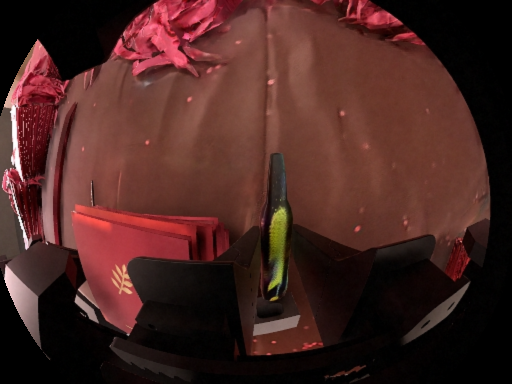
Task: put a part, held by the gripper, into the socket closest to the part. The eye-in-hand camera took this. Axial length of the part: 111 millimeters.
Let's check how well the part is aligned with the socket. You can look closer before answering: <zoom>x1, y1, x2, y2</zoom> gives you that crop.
<zoom>230, 260, 330, 360</zoom>
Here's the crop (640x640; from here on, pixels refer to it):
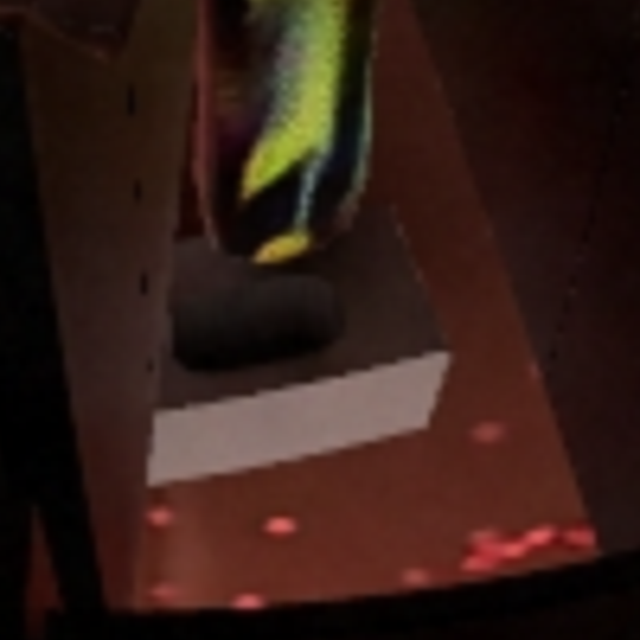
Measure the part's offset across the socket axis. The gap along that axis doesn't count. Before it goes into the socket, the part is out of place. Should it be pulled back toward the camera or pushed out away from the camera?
Pulled back
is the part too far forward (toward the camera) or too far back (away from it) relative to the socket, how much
too far back, 11.3 mm
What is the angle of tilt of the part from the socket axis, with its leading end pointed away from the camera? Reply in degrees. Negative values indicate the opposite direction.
-1
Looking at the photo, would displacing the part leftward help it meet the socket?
Yes
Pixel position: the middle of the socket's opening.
(255, 323)
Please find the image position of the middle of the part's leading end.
(277, 246)
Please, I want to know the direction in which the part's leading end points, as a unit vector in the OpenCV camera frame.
[0.03, 0.92, 0.38]
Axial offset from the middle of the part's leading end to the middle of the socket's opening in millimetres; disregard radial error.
1.0 mm
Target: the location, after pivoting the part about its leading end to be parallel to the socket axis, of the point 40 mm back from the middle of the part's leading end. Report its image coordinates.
(290, 34)
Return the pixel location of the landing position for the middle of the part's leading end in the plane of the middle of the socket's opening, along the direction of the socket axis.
(276, 250)
